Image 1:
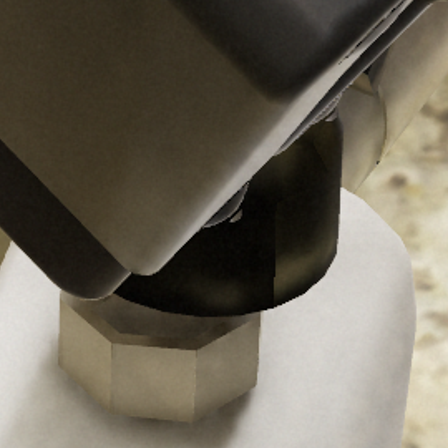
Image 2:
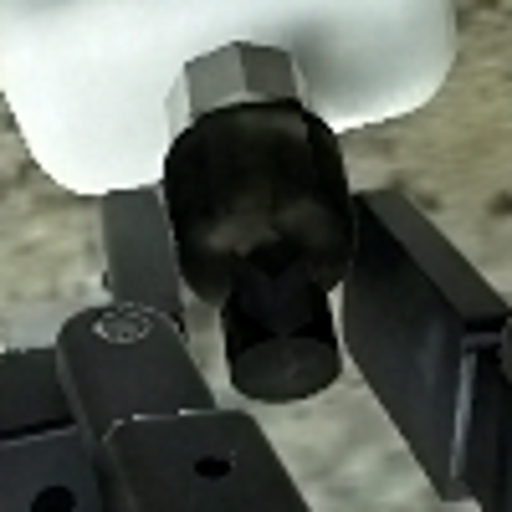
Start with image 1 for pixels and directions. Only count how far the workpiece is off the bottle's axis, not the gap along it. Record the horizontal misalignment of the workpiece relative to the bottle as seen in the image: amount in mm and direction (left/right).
2.8 mm right

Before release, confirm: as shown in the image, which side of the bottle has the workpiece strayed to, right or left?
Right

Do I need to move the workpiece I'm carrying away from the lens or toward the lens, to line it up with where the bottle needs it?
I need to move it away from the lens.

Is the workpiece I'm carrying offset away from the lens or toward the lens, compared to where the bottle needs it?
It's offset toward the lens.

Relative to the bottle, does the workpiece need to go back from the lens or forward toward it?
Back from the lens, 1.2 mm.
